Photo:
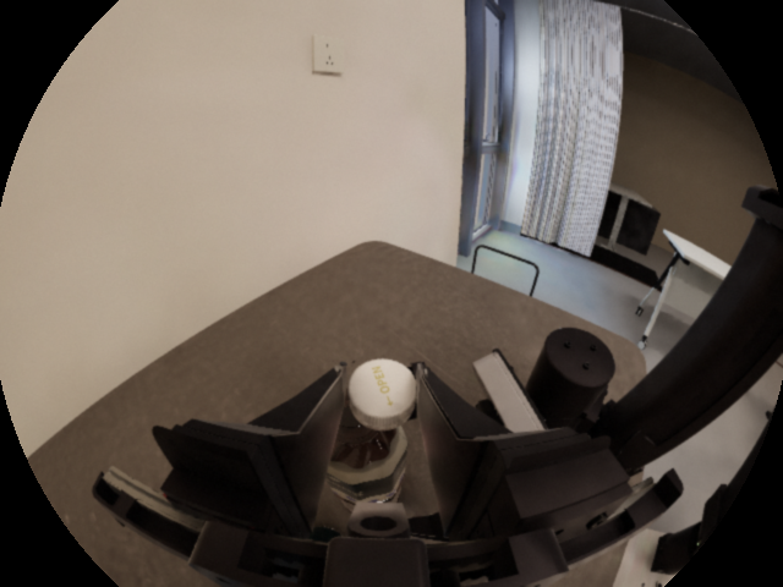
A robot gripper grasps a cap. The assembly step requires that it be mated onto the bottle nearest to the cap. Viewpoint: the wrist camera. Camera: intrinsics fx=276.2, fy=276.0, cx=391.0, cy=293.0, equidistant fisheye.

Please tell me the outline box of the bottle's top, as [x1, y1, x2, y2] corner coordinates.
[327, 387, 375, 427]

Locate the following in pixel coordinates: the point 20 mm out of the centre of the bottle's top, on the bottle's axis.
(346, 384)

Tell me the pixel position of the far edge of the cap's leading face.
(378, 375)

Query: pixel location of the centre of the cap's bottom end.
(382, 401)

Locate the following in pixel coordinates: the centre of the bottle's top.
(351, 406)

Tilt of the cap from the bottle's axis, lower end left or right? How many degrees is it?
0 degrees

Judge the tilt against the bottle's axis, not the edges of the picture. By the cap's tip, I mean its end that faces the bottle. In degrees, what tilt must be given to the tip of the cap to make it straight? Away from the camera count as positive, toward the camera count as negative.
-6°

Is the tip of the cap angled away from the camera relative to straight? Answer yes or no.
yes

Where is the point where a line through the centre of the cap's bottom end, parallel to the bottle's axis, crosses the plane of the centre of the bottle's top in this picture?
(382, 413)

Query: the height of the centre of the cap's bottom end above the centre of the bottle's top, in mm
11.1

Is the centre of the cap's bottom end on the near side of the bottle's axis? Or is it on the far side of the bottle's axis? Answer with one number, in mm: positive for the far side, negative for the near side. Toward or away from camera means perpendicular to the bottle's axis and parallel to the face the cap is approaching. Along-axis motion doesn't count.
-5.7

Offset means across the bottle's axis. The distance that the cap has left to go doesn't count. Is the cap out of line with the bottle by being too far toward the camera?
Yes

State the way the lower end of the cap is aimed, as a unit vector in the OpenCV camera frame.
[-0.03, 0.75, 0.66]
